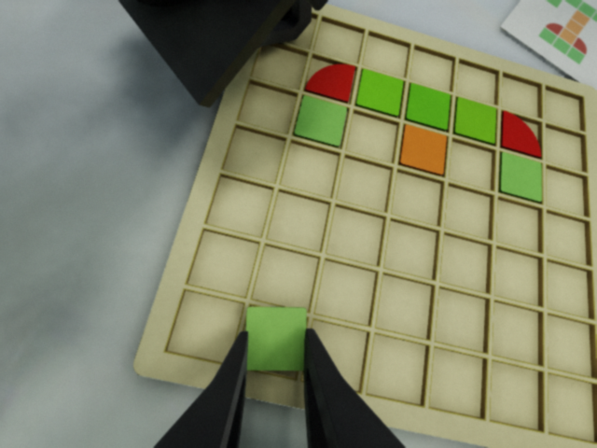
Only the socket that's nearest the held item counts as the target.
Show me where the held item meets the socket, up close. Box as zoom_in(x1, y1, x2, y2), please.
zoom_in(190, 270, 320, 400)
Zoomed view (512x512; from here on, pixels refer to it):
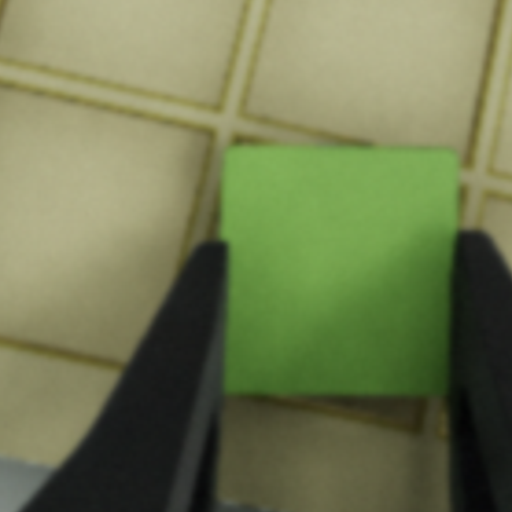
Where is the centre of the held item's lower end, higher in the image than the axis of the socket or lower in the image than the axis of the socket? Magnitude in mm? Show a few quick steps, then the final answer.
Leading end at [339, 264], socket at [324, 280]
Gap along the axis ≈ 6.1 mm
Pushed straight in, it lands at [334, 262]
Its miss has a component of 17.7 px toward the top of the picture
Scale that way ≈ 9.45 px/mm
Offset = 17.7 / 9.45 = 1.9 mm
Answer: higher, 1.9 mm
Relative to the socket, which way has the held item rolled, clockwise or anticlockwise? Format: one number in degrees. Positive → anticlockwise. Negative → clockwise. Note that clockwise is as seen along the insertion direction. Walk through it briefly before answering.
Across its leading end, its midline runs from [222, 262] to [456, 265]
Matched to the socket, that would run from [225, 238] to [454, 290]
So it's rolled about 12° anticlockwise
Answer: 12
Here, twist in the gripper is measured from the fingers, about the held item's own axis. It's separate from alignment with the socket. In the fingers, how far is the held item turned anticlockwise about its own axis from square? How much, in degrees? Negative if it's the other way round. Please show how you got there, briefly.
Across its leading end, its midline runs from [222, 262] to [456, 265]
Square in the fingers, that would run from [222, 261] to [456, 267]
So it's rolled about 1° anticlockwise
Answer: 1
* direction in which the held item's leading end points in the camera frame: [-0.02, 0.19, 0.98]
